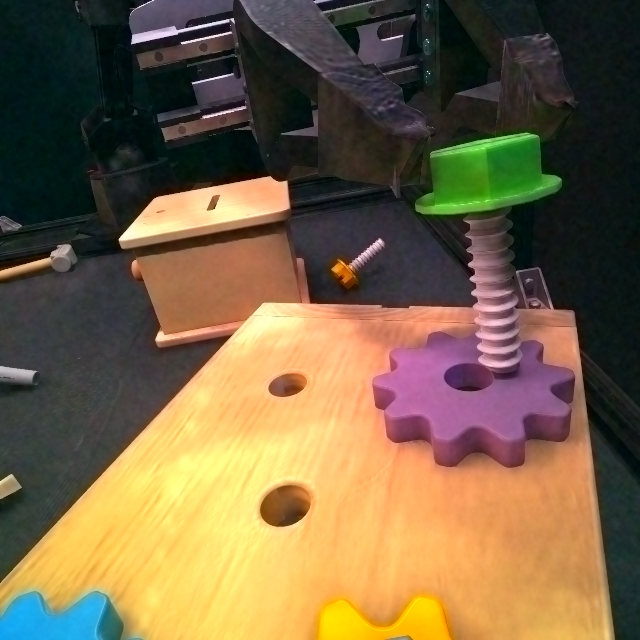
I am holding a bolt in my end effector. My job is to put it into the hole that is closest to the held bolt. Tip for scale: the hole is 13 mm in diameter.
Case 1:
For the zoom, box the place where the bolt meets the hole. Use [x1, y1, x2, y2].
[360, 150, 620, 410]
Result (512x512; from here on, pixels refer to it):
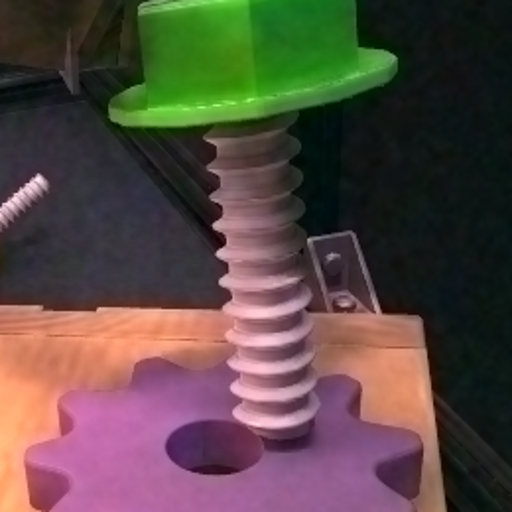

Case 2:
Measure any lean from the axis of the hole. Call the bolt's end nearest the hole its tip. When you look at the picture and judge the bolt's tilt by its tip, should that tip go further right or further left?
The tip should go further left.

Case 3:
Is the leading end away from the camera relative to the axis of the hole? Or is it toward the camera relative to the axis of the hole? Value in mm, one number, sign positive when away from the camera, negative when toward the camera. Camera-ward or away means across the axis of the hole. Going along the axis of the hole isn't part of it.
4

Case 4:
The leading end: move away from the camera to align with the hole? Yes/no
No

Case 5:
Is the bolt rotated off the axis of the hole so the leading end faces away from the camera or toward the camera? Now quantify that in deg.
6.9 deg toward

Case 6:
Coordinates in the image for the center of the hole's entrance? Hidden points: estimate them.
(214, 445)

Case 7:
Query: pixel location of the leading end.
(274, 423)

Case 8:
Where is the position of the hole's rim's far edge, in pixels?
(215, 419)

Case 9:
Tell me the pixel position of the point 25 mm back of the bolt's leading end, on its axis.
(258, 257)

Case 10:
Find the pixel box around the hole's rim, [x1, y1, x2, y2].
[166, 419, 263, 474]

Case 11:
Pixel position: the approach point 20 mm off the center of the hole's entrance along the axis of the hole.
(210, 322)

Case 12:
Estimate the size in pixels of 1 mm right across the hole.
7.3

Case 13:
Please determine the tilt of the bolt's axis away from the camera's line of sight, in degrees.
62.3

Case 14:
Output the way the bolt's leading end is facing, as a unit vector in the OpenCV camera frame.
[0.20, 0.92, 0.34]

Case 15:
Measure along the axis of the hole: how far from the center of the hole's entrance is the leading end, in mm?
1 mm

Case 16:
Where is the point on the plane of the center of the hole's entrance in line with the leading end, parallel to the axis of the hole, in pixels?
(274, 431)
